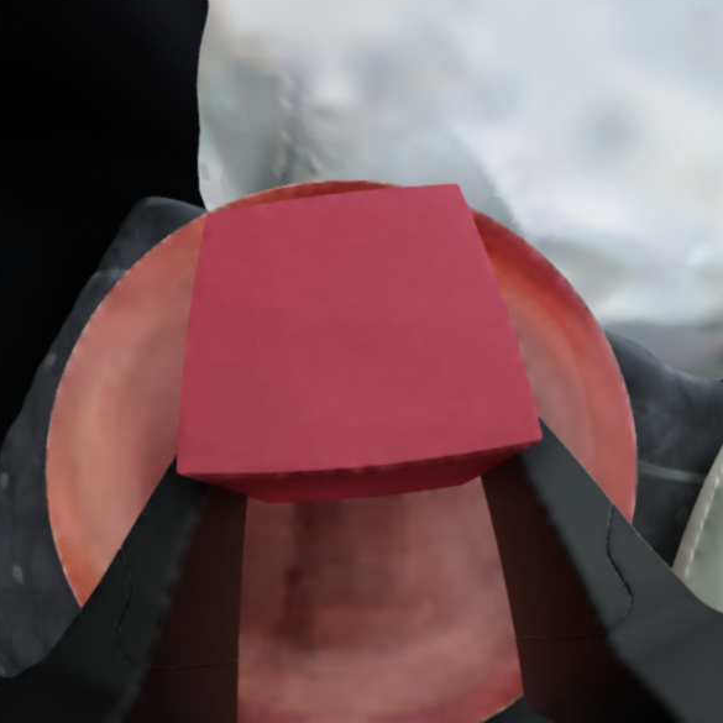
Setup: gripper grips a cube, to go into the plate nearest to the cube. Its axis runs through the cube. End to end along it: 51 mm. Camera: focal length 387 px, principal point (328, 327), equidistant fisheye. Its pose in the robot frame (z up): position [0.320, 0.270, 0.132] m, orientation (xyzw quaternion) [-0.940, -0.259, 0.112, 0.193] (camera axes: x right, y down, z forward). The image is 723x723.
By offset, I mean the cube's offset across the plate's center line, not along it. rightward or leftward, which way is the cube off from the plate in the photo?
rightward
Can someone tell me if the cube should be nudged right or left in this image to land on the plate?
It should be nudged left.
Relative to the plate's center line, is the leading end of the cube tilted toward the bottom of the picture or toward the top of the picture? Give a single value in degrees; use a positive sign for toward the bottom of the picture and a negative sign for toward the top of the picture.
4.1
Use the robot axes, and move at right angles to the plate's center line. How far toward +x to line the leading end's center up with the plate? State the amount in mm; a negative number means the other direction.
-4.5
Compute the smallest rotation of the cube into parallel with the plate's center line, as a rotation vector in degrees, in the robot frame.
[4, 2, 0]
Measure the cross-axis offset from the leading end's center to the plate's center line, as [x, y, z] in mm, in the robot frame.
[-4.5, -14.6, 0.0]
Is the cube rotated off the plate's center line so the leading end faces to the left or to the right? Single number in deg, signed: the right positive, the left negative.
-0.2
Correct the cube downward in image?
Yes
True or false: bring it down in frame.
True
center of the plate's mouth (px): (315, 444)
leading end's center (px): (356, 405)
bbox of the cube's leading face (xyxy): [266, 316, 463, 503]
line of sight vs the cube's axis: 17.7 degrees
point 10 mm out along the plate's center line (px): (309, 439)
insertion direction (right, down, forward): [0.11, 0.42, 0.90]
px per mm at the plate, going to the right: 3.6
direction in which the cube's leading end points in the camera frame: [0.11, 0.49, 0.87]
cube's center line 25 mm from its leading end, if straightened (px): (351, 377)
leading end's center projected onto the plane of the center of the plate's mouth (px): (357, 408)
